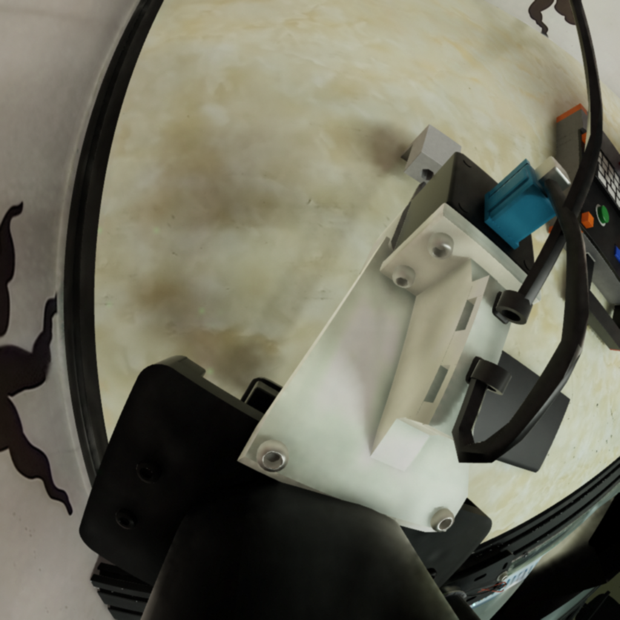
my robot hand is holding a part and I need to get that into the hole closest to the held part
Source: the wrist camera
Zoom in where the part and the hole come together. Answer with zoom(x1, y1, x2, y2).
zoom(360, 120, 460, 220)
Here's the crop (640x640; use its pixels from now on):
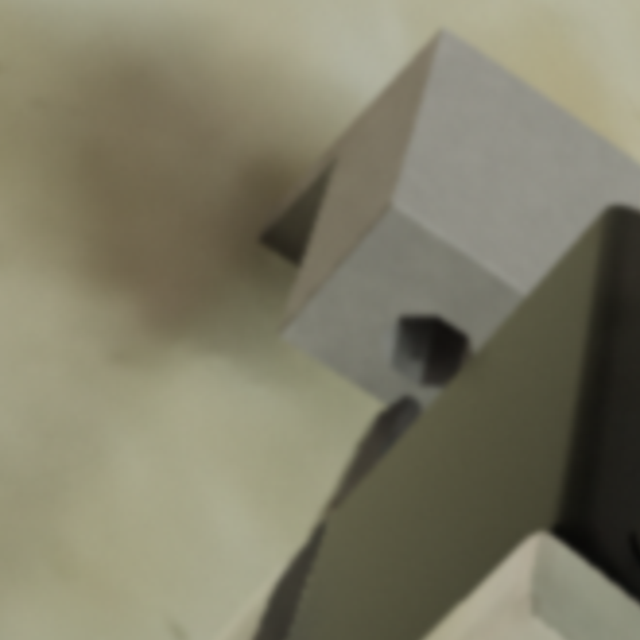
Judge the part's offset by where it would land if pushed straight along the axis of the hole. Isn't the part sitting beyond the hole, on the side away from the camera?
Yes
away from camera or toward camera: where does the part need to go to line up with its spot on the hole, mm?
toward camera, 2 mm
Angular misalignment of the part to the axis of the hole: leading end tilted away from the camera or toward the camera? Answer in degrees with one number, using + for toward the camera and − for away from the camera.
13.3
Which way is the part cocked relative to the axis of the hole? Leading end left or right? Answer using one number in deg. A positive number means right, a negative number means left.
9.8
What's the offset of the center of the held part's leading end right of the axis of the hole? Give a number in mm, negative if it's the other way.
0
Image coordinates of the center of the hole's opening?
(428, 351)
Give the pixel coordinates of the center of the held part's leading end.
(412, 401)
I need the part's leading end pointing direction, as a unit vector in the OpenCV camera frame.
[0.51, -0.86, 0.05]
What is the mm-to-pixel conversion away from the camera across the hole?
8.0
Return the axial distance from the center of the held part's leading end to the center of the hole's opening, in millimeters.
5 mm
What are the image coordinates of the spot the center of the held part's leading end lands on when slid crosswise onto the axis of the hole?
(419, 385)
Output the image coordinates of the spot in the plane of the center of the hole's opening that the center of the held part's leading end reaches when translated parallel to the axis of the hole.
(421, 368)
